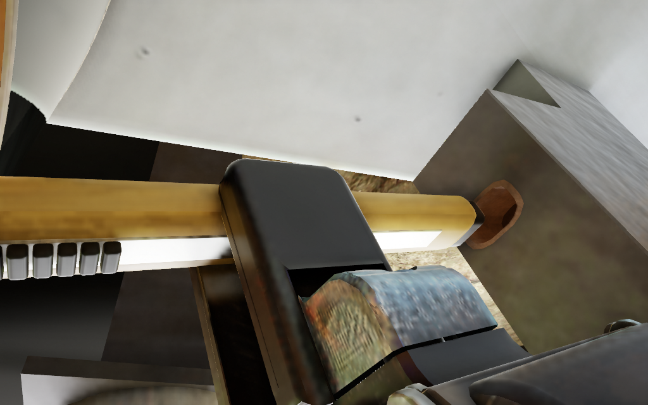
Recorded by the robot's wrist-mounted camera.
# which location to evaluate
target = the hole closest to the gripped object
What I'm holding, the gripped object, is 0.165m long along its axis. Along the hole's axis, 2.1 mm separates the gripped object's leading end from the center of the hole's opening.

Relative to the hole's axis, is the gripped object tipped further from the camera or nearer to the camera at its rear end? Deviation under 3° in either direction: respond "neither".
neither
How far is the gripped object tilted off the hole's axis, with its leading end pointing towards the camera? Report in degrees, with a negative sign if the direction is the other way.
1
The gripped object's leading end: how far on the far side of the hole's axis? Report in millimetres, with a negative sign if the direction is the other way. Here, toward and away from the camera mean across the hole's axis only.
4.6
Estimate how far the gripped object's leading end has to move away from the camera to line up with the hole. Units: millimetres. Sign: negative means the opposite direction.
-4.6
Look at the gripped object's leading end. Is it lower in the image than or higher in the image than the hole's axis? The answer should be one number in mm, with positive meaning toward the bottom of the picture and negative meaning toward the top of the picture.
1.7
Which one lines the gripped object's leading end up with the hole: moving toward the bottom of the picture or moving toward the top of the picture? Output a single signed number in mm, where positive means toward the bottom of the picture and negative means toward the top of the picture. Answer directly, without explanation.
-1.7
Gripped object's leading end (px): (467, 223)
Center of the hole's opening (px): (488, 216)
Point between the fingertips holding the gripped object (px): (260, 210)
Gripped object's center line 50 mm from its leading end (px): (293, 225)
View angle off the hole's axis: 34°
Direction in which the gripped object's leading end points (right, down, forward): [0.83, 0.02, 0.55]
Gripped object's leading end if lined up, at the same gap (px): (483, 216)
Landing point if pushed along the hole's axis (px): (472, 223)
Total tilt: 1°
